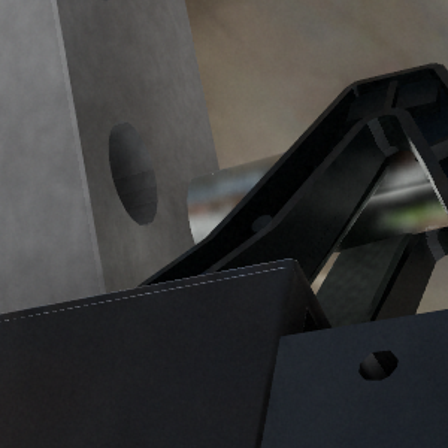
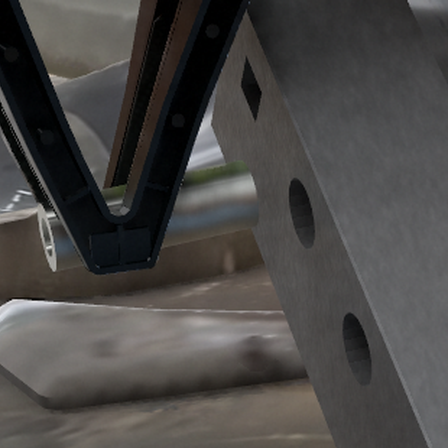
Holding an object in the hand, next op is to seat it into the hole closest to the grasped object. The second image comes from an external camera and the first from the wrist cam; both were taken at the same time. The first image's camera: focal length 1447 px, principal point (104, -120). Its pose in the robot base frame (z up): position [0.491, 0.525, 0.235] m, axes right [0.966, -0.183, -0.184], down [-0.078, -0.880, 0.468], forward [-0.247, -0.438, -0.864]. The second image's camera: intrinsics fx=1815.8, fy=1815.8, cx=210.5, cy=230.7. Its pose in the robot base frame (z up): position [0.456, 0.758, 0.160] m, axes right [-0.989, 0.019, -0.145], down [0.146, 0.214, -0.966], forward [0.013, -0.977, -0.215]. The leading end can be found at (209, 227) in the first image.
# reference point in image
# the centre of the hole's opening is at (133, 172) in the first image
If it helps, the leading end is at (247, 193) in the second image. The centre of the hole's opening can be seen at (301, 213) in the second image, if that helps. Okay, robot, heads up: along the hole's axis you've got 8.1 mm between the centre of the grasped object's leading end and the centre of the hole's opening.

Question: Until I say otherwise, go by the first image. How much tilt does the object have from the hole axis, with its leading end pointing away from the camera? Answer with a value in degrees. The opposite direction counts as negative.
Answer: -1

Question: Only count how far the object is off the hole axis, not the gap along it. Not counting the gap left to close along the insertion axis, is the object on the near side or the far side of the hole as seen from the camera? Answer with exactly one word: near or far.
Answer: far

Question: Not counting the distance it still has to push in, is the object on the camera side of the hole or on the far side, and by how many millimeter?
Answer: On the far side, 1 mm.

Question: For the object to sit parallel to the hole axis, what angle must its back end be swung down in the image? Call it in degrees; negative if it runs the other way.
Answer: 0

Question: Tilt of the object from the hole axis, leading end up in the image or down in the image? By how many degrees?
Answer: 0°
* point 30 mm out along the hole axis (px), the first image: (339, 116)
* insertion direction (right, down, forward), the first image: [-0.88, 0.31, 0.36]
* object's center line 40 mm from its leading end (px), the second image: (56, 235)
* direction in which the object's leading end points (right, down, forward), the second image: [0.95, -0.21, 0.24]
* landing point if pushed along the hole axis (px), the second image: (284, 186)
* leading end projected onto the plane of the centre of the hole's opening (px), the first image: (155, 241)

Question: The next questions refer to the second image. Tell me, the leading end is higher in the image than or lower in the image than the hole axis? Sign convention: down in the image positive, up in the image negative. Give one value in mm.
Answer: -6

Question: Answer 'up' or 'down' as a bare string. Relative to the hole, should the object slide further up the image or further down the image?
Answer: down
